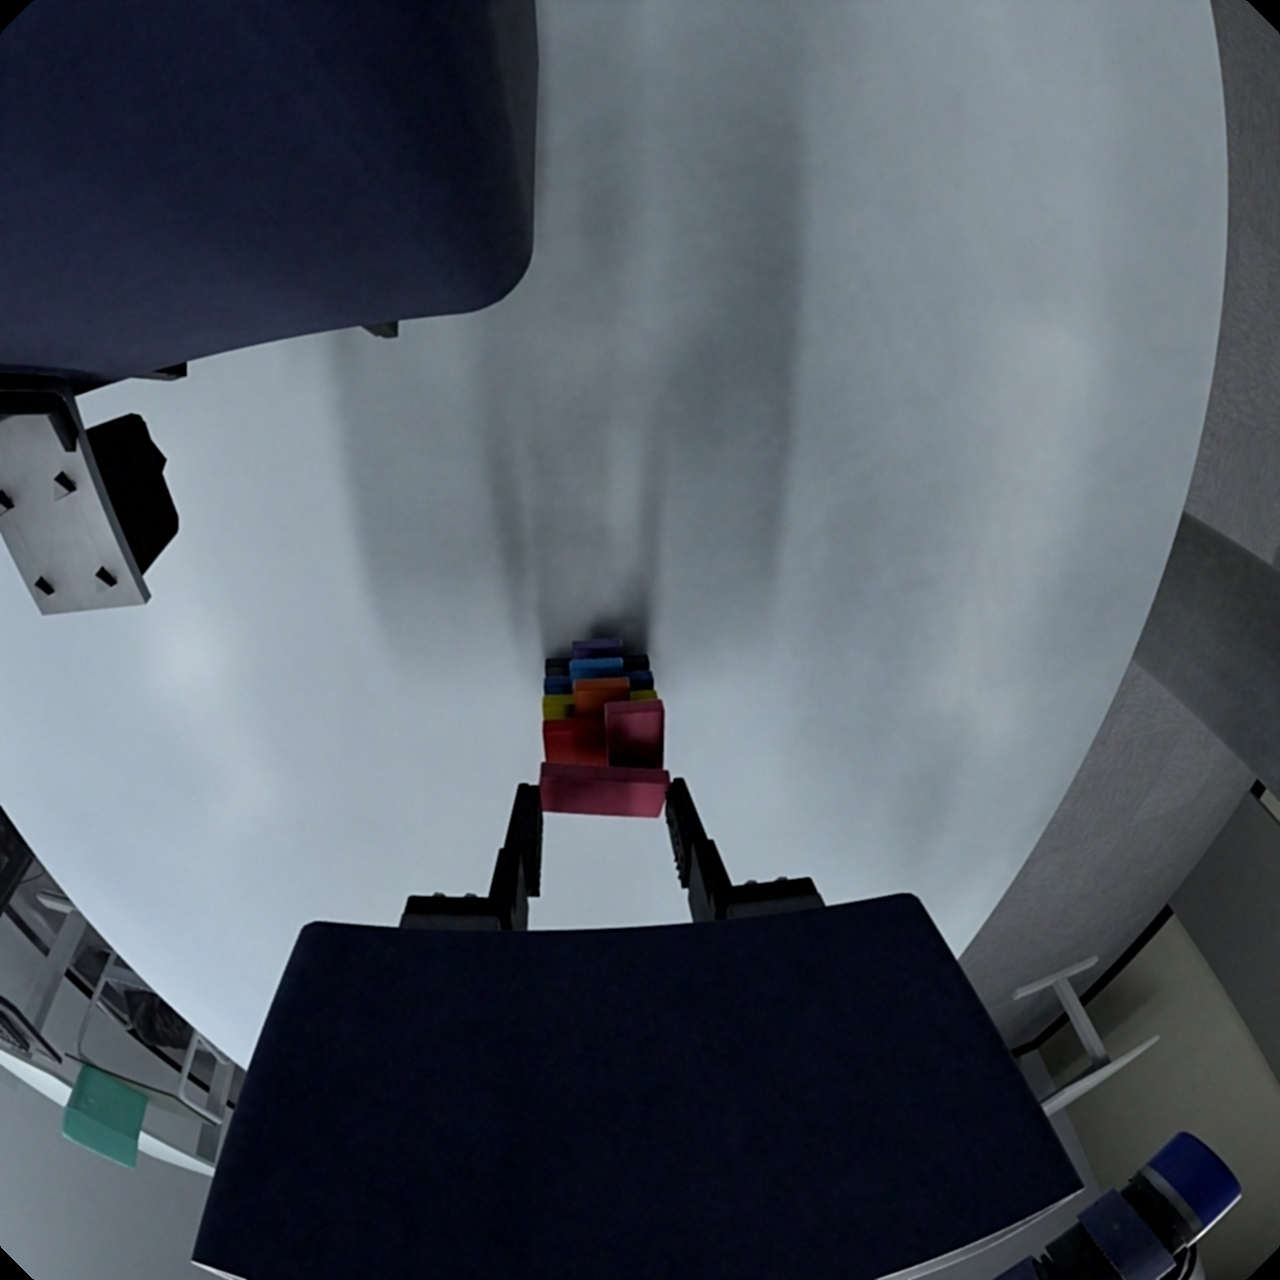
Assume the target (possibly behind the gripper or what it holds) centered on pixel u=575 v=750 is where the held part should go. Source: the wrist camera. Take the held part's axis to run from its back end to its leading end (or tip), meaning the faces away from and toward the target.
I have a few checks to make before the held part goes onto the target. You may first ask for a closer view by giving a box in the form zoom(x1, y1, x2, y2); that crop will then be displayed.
zoom(530, 670, 710, 850)
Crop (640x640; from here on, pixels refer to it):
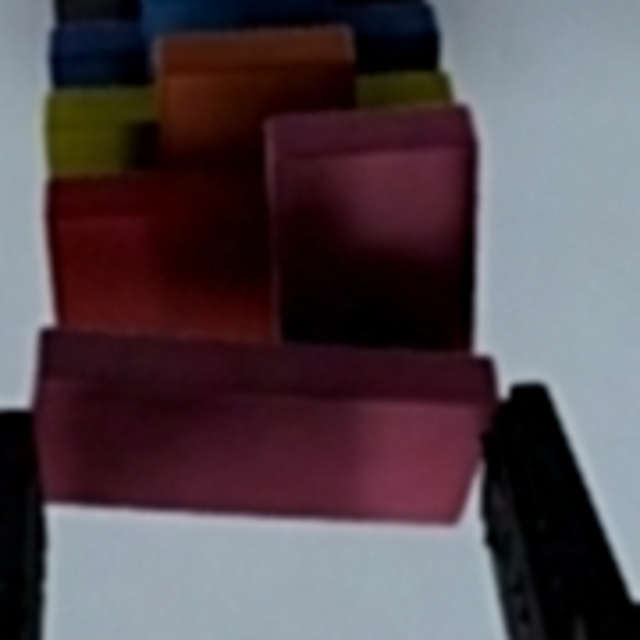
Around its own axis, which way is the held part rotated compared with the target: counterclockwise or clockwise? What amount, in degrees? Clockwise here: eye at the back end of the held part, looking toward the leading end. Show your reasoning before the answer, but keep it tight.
Across its leading end, its midline runs from (30, 388) to (473, 415)
Matched to the target, that would run from (31, 411) to (478, 393)
So it's rolled about 9° clockwise
Answer: 9° clockwise
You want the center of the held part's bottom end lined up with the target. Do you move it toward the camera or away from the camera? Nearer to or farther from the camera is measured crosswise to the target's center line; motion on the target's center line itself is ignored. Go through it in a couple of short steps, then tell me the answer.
Leading end at (255, 404), target at (163, 285)
Gap along the axis ≈ 15.1 mm
Pushed straight on, it lands at (246, 300)
Its miss has a component of 19.1 px away from the camera
Scale that way ≈ 7.43 px/mm
Offset = 19.1 / 7.43 = 2.6 mm
Answer: Toward
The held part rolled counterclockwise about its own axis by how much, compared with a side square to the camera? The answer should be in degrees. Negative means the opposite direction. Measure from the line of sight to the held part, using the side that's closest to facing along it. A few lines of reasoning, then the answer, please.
Across its leading end, its midline runs from (30, 388) to (473, 415)
Square to the camera, that would run from (31, 414) to (478, 389)
So it's rolled about 11° clockwise
Answer: -11
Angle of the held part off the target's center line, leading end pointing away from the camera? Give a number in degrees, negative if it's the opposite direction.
-6
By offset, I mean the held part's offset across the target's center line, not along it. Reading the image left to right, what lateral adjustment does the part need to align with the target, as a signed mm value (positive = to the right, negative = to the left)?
-8.3 mm
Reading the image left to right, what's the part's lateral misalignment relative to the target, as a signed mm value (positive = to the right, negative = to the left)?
+8.3 mm
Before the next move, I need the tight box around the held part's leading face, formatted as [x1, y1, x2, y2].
[23, 320, 496, 476]
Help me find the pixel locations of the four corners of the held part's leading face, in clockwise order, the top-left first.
(38, 320), (496, 350), (452, 476), (23, 451)
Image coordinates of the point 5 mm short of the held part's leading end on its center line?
(257, 444)
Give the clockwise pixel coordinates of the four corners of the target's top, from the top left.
(40, 214), (276, 203), (279, 352), (55, 363)
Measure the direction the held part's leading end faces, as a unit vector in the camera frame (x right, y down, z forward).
[-0.09, -0.60, 0.79]
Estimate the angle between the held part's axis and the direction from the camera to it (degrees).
51
